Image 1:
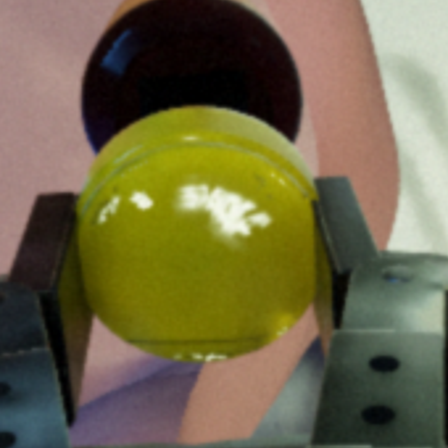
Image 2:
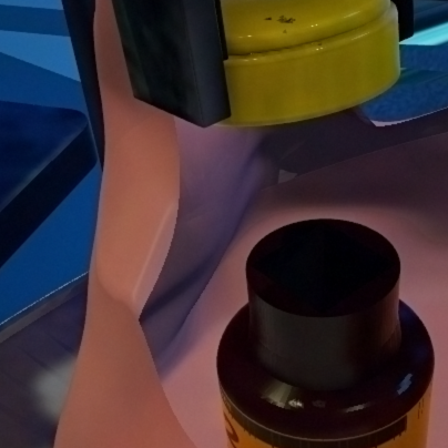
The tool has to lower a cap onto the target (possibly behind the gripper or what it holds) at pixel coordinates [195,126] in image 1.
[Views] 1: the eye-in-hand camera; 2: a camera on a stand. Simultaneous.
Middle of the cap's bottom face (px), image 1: (200, 217)
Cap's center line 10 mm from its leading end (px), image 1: (200, 248)
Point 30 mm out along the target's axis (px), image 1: (199, 160)
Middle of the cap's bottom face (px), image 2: (289, 86)
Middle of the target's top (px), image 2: (322, 264)
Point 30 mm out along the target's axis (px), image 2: (319, 137)
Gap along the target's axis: 0.037 m
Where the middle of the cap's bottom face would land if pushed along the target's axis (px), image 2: (297, 246)
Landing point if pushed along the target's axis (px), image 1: (195, 167)
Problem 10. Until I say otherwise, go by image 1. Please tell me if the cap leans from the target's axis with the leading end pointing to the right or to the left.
Right
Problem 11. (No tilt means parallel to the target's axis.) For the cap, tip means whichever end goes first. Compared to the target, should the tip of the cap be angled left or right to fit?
Left.
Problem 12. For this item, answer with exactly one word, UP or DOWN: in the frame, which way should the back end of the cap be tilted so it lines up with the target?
UP
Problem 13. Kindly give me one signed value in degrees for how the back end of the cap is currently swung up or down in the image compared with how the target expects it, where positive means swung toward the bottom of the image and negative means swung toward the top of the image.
+13°
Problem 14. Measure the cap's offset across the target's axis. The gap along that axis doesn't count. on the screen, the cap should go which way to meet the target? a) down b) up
b
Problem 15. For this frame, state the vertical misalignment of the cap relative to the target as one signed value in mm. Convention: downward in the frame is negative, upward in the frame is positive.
-8 mm
